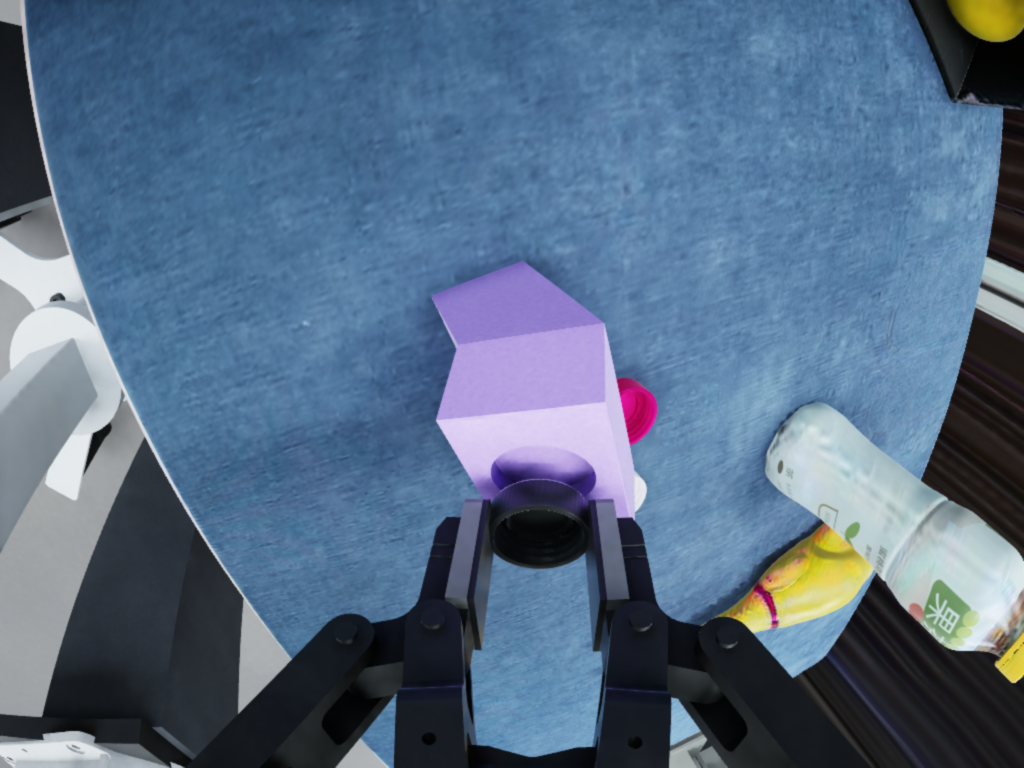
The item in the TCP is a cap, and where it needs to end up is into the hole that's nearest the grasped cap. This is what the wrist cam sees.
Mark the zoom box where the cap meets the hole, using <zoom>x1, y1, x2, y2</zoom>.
<zoom>450, 420, 650, 620</zoom>
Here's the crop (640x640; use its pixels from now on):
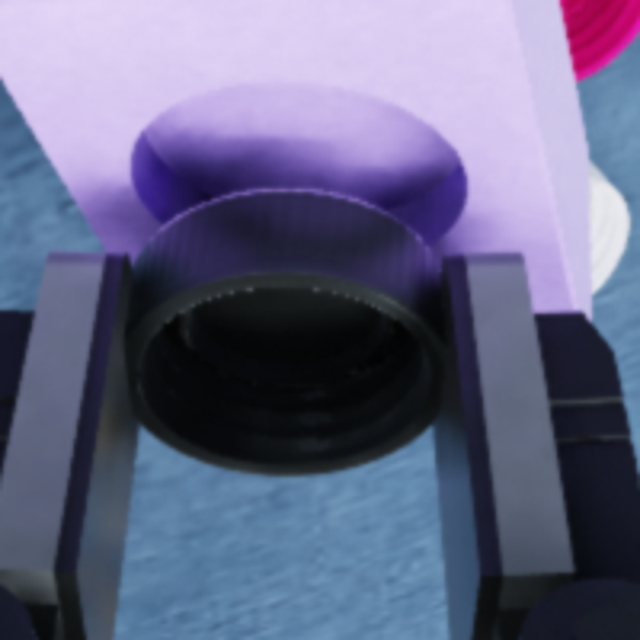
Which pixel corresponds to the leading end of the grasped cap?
(286, 293)
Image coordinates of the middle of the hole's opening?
(298, 185)
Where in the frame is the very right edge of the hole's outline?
(466, 200)
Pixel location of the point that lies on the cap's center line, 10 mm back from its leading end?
(284, 379)
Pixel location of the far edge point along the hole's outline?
(289, 272)
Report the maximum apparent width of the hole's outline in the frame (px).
339
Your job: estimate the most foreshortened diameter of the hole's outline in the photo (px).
189
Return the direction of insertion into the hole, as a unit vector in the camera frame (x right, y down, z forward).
[0.12, -0.71, 0.69]
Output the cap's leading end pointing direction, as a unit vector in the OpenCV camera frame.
[0.05, -0.57, 0.82]
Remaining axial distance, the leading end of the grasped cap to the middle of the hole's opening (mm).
6 mm
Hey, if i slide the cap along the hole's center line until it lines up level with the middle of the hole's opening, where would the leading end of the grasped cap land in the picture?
(292, 242)
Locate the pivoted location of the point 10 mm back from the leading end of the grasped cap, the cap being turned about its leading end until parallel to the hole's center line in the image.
(276, 390)
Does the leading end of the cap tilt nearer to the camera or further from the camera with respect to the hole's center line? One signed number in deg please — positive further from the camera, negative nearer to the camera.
+11
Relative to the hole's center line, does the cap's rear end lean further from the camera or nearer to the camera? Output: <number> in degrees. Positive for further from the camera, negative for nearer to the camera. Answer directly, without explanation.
-11
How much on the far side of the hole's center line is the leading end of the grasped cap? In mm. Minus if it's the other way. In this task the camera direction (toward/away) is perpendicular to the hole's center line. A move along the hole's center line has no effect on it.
+10
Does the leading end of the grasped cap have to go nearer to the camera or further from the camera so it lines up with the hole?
Nearer
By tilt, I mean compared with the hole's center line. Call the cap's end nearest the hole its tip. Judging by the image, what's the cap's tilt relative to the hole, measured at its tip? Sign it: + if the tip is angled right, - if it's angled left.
-4°
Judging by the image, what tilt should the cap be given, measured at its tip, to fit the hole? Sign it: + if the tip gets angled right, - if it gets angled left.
4°
